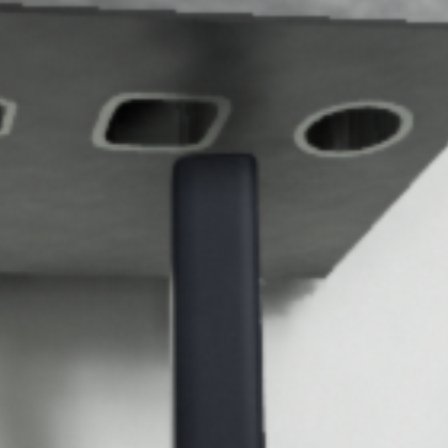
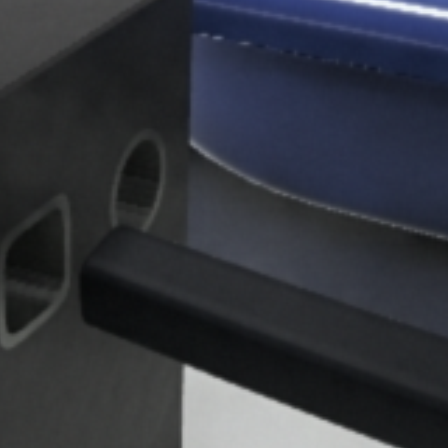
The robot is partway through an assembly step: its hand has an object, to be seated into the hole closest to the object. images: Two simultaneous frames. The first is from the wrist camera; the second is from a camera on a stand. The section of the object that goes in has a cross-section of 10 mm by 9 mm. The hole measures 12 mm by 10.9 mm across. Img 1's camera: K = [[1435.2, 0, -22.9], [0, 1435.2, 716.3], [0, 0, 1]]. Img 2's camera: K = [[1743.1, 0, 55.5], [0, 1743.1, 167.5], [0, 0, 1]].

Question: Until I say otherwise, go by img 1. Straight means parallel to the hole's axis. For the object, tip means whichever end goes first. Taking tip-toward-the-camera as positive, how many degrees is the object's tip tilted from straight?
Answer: 4.8 degrees
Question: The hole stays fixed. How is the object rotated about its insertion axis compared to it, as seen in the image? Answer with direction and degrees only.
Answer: counterclockwise 9.3 degrees
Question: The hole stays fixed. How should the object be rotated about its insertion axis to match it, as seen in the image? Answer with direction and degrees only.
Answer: clockwise 9.3 degrees
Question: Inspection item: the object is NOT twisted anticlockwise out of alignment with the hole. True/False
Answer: False
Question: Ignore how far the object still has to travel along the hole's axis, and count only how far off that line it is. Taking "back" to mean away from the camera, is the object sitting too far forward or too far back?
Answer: too far back
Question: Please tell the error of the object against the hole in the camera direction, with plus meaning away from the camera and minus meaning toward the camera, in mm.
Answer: +4 mm
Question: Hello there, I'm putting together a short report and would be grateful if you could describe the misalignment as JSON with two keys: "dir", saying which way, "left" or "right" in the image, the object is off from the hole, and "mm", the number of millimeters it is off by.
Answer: {"dir": "right", "mm": 6}
